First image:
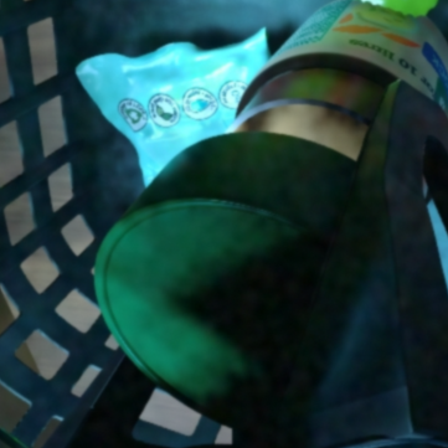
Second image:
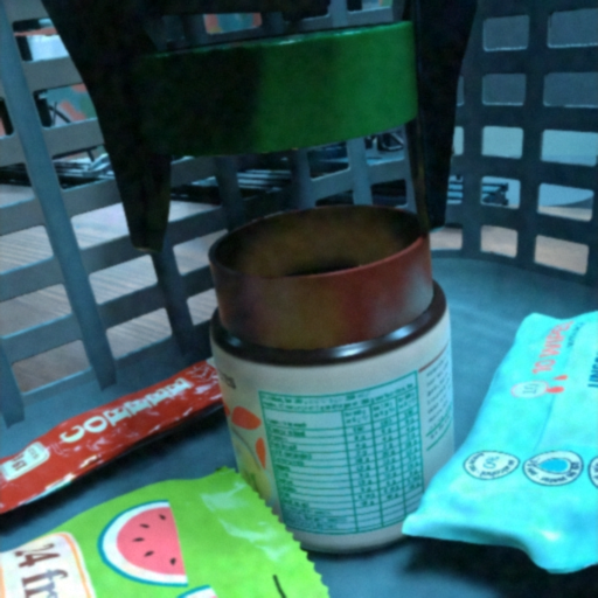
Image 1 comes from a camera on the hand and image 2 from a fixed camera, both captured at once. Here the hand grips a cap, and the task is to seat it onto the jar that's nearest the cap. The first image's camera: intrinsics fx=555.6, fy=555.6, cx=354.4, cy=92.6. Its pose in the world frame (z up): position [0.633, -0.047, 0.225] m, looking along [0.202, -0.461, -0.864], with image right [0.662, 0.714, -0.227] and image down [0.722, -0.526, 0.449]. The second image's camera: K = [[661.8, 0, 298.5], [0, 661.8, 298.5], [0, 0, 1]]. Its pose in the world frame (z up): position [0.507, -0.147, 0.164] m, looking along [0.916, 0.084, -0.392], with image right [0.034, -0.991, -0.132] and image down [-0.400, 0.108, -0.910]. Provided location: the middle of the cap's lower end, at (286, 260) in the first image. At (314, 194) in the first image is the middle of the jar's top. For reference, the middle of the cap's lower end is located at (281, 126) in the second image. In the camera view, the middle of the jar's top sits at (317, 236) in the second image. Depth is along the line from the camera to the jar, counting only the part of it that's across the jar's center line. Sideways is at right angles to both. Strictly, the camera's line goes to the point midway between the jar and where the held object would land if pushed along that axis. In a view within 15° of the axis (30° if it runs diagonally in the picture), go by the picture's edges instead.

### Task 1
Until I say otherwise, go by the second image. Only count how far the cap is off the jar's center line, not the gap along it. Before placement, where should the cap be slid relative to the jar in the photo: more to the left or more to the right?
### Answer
It should be slid more to the right.
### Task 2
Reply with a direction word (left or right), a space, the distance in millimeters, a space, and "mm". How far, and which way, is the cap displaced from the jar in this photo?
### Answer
left 5 mm
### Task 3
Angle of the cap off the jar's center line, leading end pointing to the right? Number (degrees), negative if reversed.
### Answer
-1
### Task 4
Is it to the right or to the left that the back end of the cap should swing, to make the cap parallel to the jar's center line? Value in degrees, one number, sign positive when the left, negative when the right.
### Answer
1
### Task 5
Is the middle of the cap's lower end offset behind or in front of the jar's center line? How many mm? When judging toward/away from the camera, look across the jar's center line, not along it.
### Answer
1 mm in front
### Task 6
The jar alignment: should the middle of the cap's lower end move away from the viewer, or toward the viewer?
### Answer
Away
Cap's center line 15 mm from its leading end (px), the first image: (260, 315)
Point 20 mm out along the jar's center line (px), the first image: (290, 244)
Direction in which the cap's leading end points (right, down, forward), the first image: [0.24, -0.46, 0.86]
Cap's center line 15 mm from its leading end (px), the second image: (273, 62)
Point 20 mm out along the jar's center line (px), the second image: (307, 162)
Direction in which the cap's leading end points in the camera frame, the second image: [0.12, 0.91, 0.39]
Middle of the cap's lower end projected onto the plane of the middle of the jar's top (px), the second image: (297, 240)
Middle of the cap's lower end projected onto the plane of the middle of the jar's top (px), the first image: (324, 181)
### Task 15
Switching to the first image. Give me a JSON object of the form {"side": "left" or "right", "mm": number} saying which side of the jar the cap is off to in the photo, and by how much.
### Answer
{"side": "right", "mm": 1}
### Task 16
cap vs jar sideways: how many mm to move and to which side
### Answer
1 mm, left
